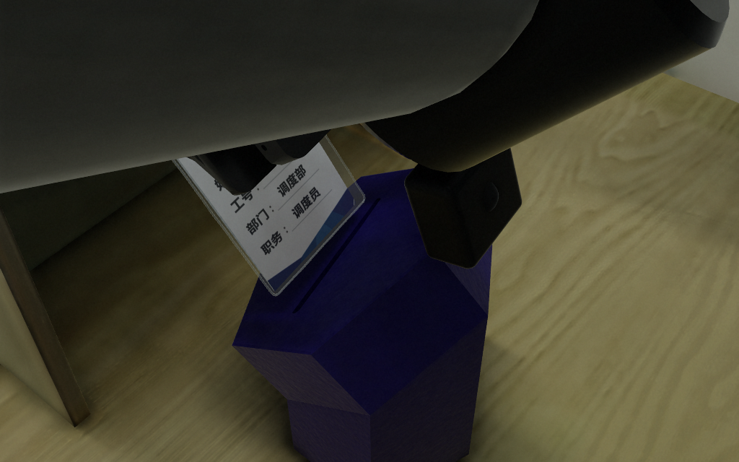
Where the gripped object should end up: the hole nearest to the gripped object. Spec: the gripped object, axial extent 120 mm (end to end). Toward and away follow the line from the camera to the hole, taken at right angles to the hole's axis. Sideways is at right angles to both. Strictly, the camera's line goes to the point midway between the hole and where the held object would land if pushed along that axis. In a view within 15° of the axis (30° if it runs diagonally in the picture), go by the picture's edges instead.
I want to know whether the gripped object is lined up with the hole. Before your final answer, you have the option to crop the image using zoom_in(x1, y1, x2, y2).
zoom_in(230, 130, 450, 350)
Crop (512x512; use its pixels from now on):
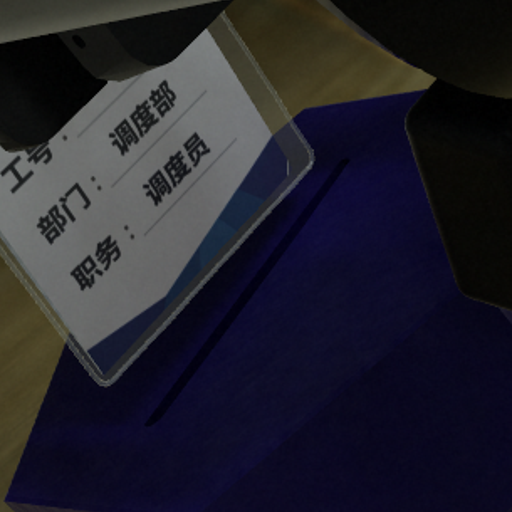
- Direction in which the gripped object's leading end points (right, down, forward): [0.49, 0.76, 0.43]
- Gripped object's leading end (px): (216, 273)
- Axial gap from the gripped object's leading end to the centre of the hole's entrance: 7.1 mm
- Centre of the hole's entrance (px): (252, 287)
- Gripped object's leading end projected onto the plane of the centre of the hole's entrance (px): (236, 296)
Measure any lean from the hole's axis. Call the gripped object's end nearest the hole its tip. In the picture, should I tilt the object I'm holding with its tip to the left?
No
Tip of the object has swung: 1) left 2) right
1
